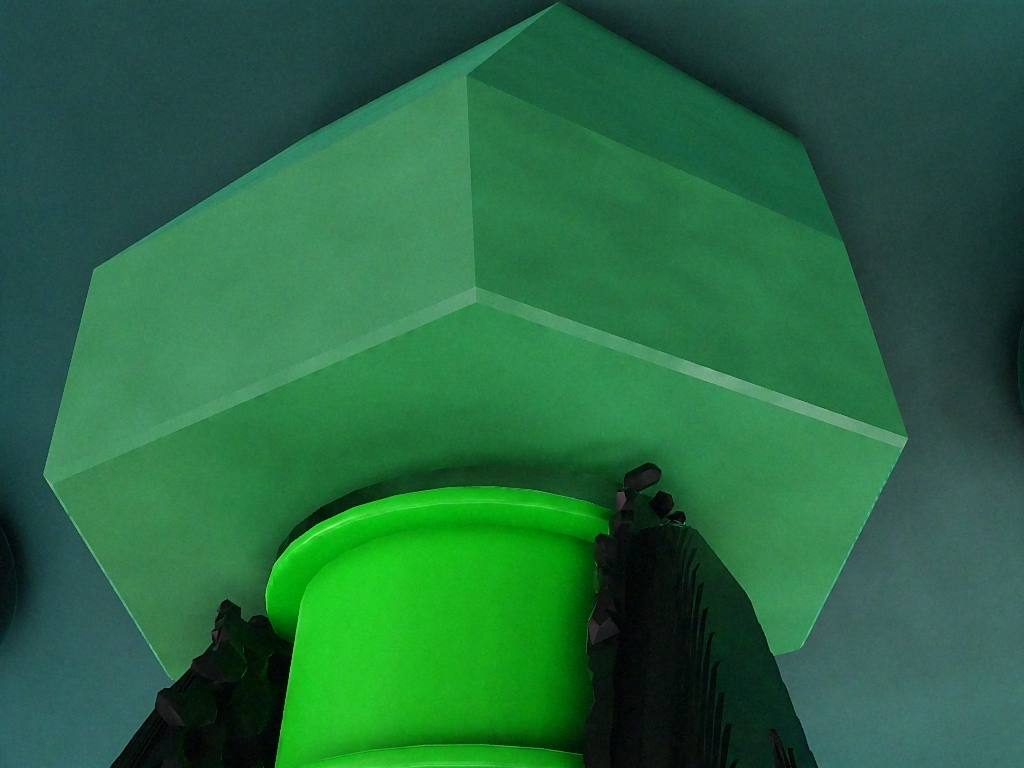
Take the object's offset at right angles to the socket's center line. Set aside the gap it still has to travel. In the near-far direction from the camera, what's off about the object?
It's too near the camera.
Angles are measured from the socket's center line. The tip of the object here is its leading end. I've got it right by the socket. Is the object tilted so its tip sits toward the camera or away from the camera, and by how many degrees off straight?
Tip away from the camera, 3°
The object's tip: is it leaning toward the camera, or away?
away
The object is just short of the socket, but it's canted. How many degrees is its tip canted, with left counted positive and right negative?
-4°
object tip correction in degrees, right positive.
-4
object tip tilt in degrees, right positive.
4
